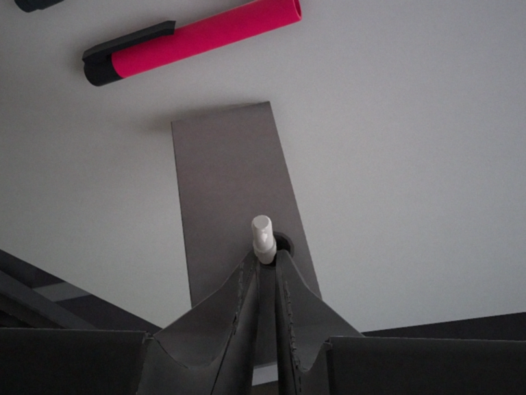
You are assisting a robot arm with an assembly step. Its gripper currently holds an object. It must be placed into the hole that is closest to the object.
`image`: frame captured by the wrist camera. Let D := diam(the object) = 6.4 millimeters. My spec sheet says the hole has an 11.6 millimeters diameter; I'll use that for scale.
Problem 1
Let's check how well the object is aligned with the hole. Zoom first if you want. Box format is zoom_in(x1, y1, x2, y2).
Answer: zoom_in(200, 190, 350, 340)
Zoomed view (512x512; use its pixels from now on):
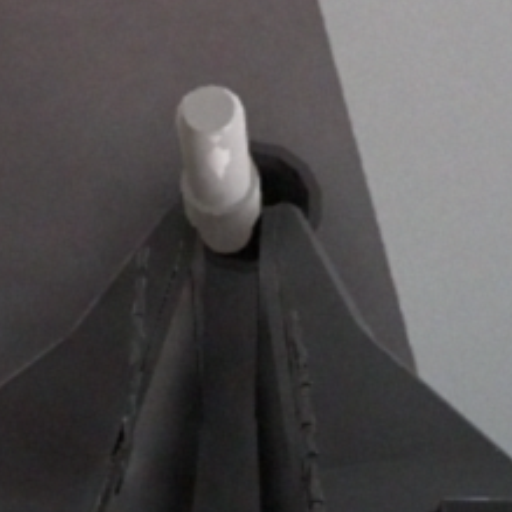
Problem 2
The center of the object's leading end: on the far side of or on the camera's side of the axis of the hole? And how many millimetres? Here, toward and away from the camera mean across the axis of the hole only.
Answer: camera's side, 8.4 mm
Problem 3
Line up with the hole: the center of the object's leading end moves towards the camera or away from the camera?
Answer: away
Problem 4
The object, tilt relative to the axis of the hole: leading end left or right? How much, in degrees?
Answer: left, 2°
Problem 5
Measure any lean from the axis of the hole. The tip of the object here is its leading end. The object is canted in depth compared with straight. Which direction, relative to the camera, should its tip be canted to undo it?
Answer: Toward the camera
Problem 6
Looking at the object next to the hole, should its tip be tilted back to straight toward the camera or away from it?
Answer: Its tip should be tilted back toward the camera.
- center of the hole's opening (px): (250, 205)
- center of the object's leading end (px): (226, 229)
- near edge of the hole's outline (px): (261, 260)
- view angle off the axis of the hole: 27°
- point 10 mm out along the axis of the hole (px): (241, 156)
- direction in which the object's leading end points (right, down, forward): [0.07, 0.52, 0.85]
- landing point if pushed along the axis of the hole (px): (239, 290)
